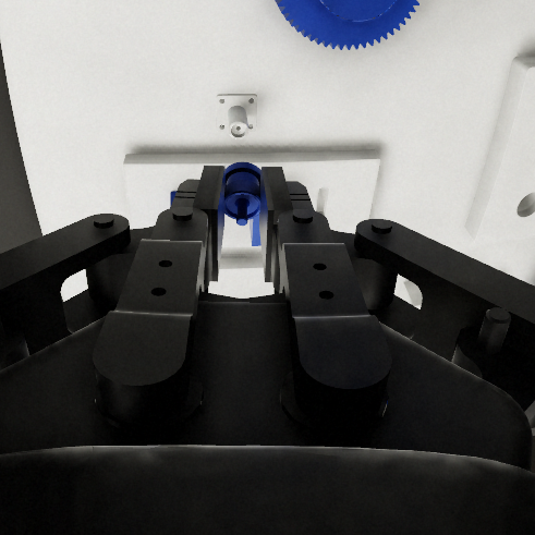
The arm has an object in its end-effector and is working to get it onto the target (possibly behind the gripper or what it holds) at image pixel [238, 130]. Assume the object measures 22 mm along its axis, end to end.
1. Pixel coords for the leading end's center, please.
(242, 177)
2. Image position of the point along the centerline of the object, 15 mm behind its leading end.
(242, 206)
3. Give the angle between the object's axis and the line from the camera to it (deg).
39
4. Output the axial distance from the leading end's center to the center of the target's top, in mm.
29.0
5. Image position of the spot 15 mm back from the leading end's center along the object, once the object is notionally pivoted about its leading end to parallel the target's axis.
(245, 203)
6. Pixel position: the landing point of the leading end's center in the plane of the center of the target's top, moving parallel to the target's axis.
(237, 136)
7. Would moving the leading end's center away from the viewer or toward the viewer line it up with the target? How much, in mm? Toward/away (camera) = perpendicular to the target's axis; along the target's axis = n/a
2.5 mm toward
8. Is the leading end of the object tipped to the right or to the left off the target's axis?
right
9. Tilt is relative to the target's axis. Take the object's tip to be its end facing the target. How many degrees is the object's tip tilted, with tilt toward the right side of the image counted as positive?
5°
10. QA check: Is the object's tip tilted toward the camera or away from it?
The tip is tilted 4° toward the camera.
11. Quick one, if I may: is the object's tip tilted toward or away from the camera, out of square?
Toward
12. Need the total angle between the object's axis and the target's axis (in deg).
7
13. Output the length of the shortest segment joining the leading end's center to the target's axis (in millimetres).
2.6
